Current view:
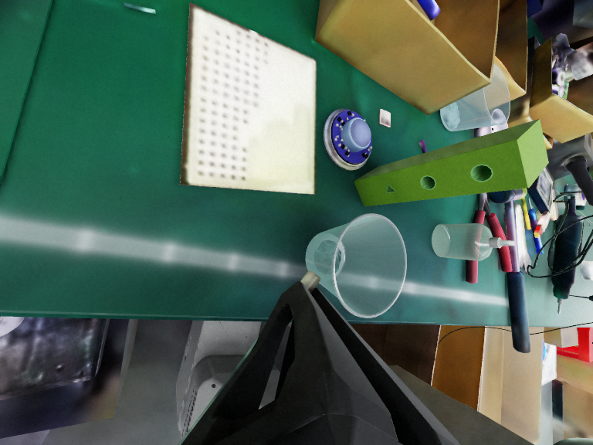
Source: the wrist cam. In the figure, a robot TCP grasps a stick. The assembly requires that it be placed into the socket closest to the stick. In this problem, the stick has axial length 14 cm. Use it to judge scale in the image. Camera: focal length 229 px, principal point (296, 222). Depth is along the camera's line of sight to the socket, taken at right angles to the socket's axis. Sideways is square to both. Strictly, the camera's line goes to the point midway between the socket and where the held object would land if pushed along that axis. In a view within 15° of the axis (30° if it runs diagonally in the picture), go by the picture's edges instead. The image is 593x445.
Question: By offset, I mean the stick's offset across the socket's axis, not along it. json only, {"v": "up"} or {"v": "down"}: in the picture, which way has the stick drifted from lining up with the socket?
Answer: {"v": "down"}
